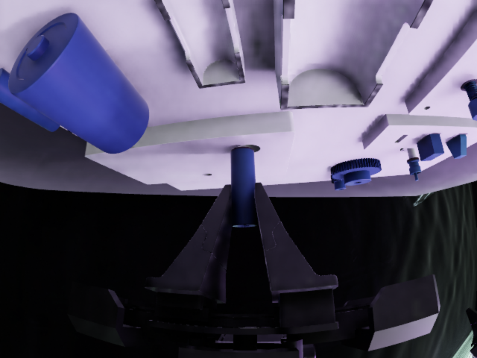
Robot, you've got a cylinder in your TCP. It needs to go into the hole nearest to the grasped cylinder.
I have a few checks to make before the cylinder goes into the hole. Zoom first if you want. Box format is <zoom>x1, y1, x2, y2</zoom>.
<zoom>180, 140, 300, 260</zoom>
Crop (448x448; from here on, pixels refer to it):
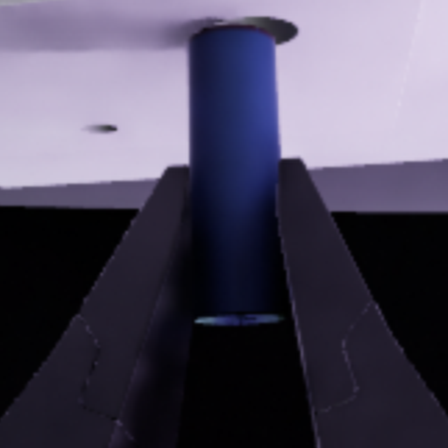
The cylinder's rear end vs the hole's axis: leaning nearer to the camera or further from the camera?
nearer
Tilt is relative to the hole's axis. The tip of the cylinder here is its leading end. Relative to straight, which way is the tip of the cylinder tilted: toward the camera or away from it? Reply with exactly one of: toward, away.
away
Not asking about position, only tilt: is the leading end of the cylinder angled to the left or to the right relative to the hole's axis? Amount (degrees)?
1° right
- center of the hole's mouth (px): (251, 34)
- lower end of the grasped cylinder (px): (231, 40)
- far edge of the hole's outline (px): (251, 49)
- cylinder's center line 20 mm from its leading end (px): (234, 148)
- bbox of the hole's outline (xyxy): [205, 17, 297, 49]
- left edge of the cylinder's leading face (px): (187, 42)
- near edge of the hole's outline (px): (251, 17)
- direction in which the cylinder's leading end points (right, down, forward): [-0.03, -0.96, 0.29]
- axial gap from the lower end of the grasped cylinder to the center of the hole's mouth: 1.9 mm
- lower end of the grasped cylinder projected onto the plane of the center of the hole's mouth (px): (230, 30)
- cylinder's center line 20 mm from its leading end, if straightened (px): (236, 150)
